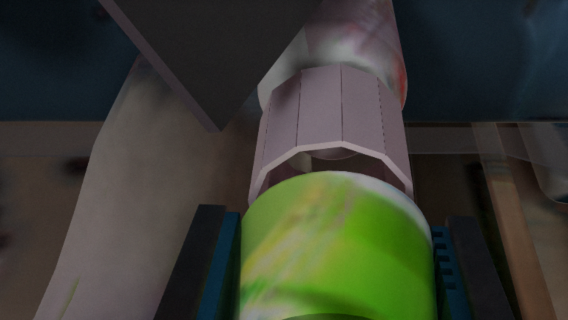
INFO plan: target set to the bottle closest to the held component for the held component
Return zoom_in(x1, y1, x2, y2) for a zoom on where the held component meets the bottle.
zoom_in(180, 30, 470, 320)
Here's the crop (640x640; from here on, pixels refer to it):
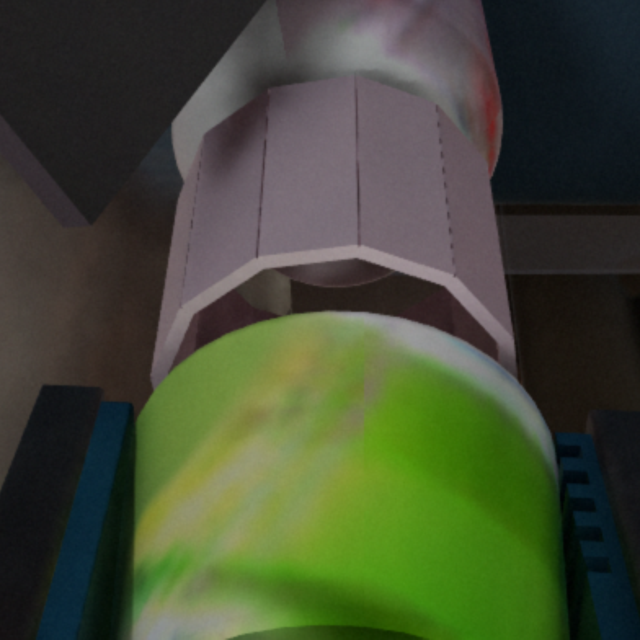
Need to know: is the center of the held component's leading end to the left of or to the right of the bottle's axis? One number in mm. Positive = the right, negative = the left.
0.4
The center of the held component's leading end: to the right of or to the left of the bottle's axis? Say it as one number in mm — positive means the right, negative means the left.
0.4
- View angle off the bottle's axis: 41.4°
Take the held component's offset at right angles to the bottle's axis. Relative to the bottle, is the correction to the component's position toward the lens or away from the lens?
Toward the lens
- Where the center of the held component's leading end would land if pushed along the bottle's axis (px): (339, 456)
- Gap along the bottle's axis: 2.3 mm
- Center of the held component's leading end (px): (339, 473)
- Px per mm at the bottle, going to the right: 10.7
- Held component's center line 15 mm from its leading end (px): (338, 594)
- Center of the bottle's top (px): (336, 396)
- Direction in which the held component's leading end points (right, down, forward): [0.07, -0.60, 0.79]
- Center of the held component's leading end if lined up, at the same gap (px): (336, 412)
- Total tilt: 0.1°
